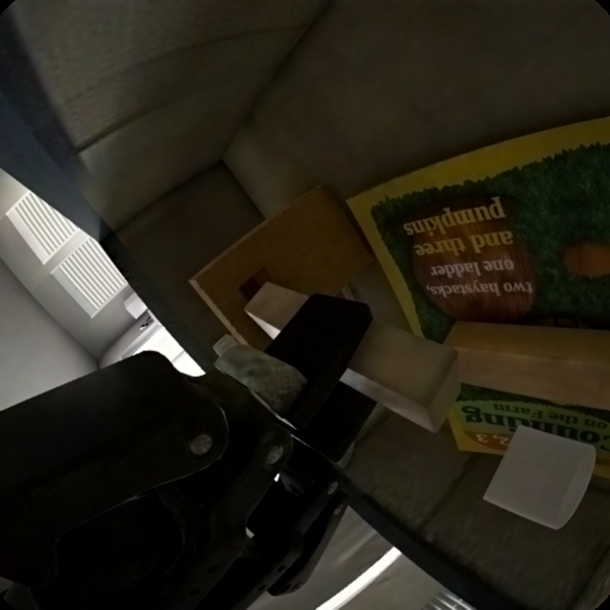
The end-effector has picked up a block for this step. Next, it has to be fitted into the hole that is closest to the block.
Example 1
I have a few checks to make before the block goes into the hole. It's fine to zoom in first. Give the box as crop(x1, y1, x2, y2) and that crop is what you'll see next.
crop(190, 130, 480, 420)
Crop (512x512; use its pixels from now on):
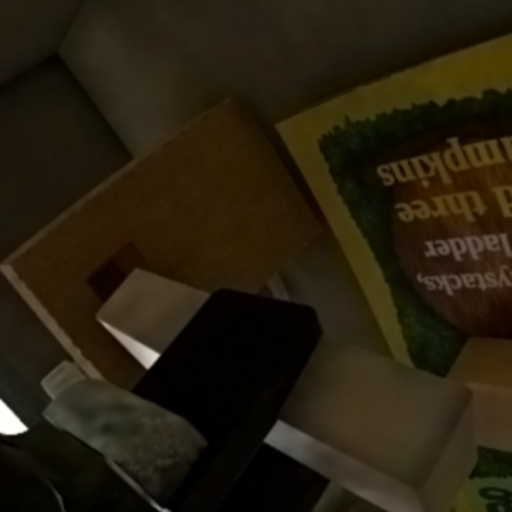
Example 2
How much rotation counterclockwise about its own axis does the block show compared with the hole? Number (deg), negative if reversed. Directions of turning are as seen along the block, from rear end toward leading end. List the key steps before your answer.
Across its leading end, its midline runs from x=124, y=346 to x=163, y=299
Matched to the hole, that would run from x=121, y=344 to x=165, y=302
So it's rolled about 8° counterclockwise
=> +8
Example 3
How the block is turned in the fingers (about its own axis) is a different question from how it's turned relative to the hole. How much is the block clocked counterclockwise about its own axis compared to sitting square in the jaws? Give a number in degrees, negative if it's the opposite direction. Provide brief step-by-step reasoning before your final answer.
Across its leading end, its midline runs from x=124, y=346 to x=163, y=299
Square in the fingers, that would run from x=122, y=344 to x=164, y=302
So it's rolled about 6° counterclockwise
=> +6
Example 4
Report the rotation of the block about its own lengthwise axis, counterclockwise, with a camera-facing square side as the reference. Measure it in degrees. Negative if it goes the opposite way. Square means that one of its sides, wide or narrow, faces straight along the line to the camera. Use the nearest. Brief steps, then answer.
Across its leading end, its midline runs from x=124, y=346 to x=163, y=299
Square to the camera, that would run from x=129, y=351 to x=157, y=295
So it's rolled about 17° clockwise
=> -17
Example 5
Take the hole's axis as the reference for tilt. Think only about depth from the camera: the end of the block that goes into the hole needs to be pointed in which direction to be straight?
Away from the camera
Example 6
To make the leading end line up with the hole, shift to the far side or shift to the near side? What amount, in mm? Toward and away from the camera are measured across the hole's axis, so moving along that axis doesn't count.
1.2 mm to the far side
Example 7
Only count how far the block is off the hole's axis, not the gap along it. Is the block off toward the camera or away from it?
toward
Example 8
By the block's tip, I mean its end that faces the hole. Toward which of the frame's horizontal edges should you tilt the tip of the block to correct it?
Toward the bottom edge
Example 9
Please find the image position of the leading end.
x=143, y=323
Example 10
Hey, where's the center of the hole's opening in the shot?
x=138, y=298
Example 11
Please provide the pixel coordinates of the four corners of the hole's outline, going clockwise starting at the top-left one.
x=84, y=279, x=131, y=239, x=187, y=315, x=144, y=355
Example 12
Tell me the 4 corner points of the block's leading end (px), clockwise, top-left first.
x=135, y=266, x=187, y=329, x=151, y=374, x=92, y=315
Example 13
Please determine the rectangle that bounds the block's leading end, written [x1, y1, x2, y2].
[92, 266, 187, 374]
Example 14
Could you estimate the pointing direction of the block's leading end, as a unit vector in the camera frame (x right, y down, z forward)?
[-0.65, -0.26, 0.71]
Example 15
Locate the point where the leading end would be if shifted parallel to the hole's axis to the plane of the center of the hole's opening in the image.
x=128, y=318
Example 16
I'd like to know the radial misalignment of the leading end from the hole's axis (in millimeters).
5.8
